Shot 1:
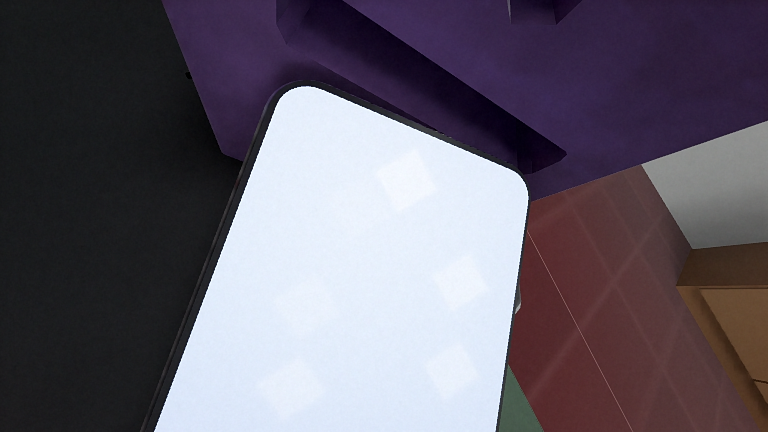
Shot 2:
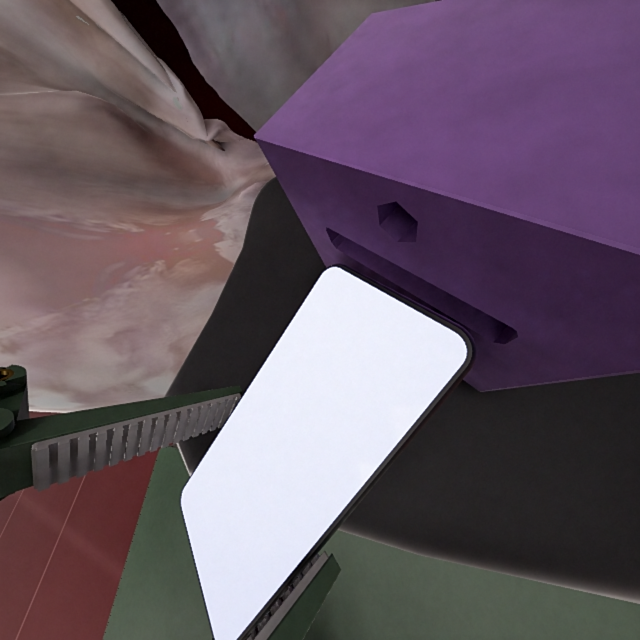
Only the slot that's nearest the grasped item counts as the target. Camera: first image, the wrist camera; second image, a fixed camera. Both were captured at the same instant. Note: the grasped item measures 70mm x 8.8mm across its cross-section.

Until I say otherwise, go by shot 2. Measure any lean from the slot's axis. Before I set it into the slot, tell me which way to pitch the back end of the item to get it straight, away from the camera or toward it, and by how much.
Toward the camera by 11°

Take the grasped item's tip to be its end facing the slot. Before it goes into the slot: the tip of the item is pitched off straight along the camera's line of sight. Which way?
Toward the lens

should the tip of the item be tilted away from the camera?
yes

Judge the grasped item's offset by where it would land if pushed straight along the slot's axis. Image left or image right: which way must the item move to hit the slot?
Image left

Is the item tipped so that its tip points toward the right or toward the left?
Its tip points toward the left.

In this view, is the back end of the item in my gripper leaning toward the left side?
No

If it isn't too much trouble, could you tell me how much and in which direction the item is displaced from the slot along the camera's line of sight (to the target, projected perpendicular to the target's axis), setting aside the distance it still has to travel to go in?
6.7 mm away from the camera

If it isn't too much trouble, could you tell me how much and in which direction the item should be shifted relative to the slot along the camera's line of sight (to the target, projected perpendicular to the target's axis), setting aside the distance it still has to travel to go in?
6.7 mm toward the camera

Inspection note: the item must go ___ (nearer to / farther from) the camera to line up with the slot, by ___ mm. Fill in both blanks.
Nearer to, 6.7 mm
